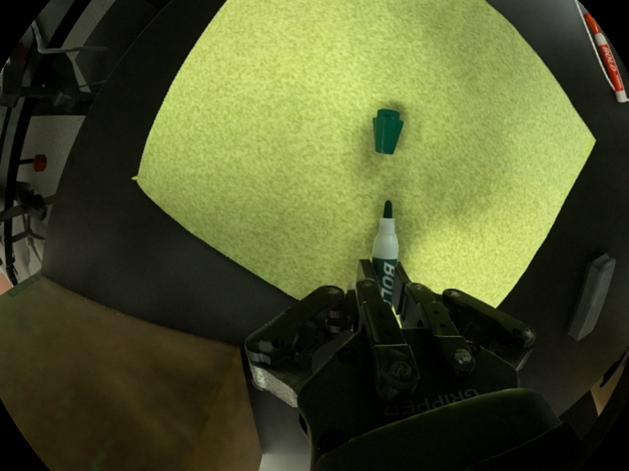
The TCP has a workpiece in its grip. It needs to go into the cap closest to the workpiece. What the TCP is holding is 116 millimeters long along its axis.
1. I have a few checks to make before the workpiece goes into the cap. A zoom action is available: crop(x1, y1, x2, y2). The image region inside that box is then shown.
crop(330, 120, 460, 250)
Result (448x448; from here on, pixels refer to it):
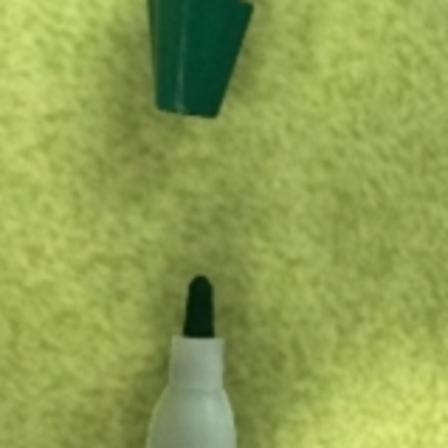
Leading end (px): (201, 274)
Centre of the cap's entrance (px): (186, 113)
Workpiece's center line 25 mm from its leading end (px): (194, 405)
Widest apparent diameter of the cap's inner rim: 58 px
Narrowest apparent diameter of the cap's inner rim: 2 px
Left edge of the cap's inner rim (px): (157, 109)
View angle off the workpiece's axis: 87°
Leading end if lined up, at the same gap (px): (164, 265)

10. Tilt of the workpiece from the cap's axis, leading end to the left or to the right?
Left

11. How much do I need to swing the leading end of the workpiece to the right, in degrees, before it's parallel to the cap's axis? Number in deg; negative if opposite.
7

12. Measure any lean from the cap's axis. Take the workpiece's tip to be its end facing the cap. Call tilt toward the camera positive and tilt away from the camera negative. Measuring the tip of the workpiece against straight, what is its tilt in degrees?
-11°

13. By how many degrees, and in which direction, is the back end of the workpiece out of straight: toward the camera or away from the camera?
11°, toward the camera
